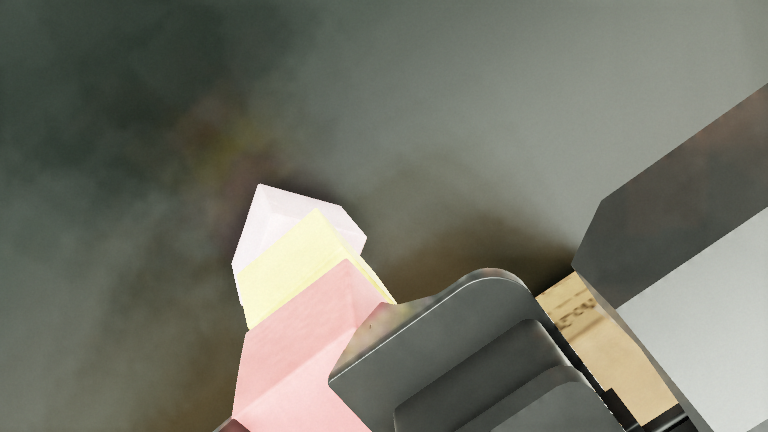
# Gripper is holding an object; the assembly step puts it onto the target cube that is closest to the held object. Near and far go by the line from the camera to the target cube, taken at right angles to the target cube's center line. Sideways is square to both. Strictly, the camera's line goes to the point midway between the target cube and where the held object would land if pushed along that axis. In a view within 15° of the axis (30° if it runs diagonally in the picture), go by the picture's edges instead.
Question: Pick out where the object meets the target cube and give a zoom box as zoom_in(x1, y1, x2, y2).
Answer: zoom_in(170, 152, 450, 432)
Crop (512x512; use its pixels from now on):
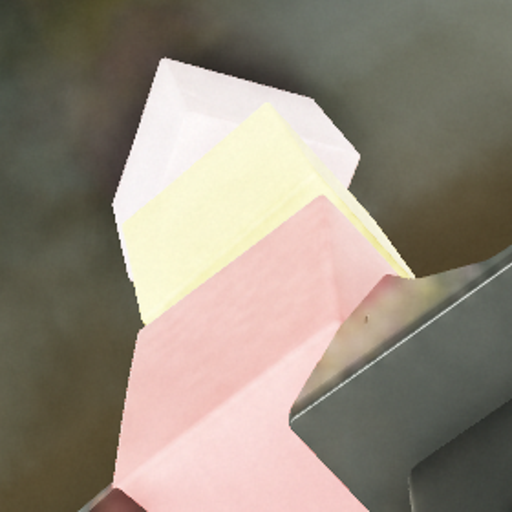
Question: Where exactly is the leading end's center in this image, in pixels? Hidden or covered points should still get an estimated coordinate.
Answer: [306, 338]
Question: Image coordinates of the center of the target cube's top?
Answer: [297, 315]
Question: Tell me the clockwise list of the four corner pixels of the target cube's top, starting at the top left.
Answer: [138, 321], [317, 171], [440, 310], [279, 447]
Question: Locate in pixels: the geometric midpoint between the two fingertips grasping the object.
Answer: [314, 358]
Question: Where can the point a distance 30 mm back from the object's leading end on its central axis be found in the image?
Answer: [318, 470]
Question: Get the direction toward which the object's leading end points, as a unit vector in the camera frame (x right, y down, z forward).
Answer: [-0.12, -0.36, 0.92]
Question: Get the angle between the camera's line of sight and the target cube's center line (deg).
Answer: 33.5°
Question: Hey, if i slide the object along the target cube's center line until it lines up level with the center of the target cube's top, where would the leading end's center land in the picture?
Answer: [295, 314]
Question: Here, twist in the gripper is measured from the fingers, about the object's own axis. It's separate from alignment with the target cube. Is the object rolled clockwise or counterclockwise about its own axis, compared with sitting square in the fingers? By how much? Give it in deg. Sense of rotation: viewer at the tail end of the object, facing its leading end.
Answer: Counterclockwise, 0.5°
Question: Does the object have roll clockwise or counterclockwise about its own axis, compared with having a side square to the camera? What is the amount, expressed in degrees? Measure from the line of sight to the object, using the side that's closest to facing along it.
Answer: Counterclockwise, 34.6°
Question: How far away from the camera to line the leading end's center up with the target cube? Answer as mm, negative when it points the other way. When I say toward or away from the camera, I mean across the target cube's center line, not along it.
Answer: 0.4
